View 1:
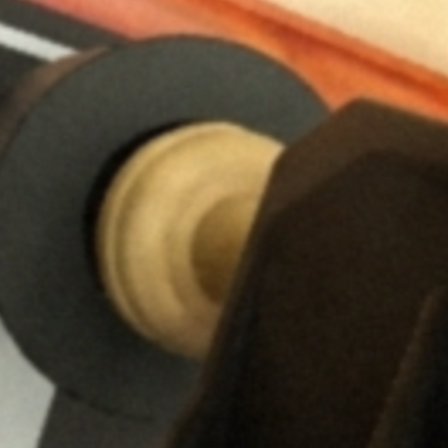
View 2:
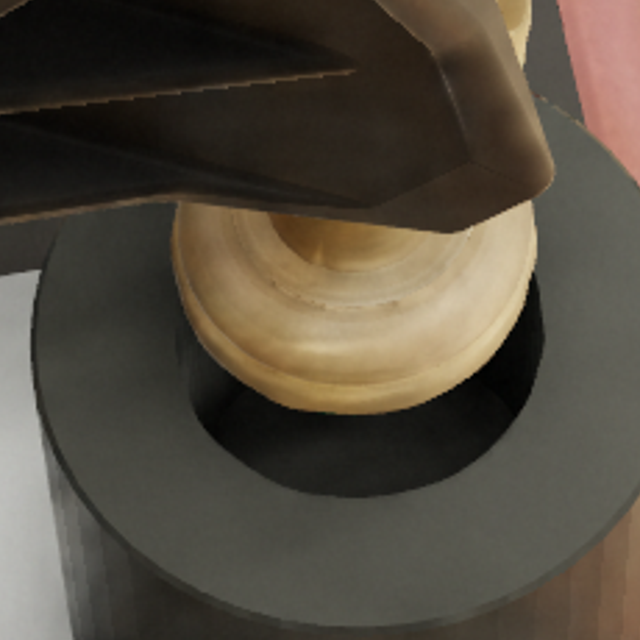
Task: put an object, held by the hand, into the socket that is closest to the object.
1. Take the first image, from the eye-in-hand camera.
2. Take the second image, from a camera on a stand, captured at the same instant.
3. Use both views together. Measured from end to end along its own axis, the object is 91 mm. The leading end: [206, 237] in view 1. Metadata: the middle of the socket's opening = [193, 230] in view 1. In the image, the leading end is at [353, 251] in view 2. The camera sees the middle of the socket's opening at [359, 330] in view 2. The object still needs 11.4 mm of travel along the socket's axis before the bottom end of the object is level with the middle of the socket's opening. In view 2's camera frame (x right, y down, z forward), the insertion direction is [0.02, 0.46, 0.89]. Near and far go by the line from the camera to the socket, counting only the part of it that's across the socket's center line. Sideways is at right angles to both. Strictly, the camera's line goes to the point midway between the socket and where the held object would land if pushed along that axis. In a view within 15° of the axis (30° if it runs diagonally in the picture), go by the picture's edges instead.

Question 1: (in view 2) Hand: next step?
Tilt the object's rear end 4.9° away from the camera, pivoting on its leading end. Move the object 2 mm towards the camera. Then guide it straight in.
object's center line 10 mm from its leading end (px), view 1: [237, 249]
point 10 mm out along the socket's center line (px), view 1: [214, 239]
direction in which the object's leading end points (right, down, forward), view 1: [-0.54, -0.08, 0.84]
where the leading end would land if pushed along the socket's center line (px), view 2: [355, 314]
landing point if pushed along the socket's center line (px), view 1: [182, 227]
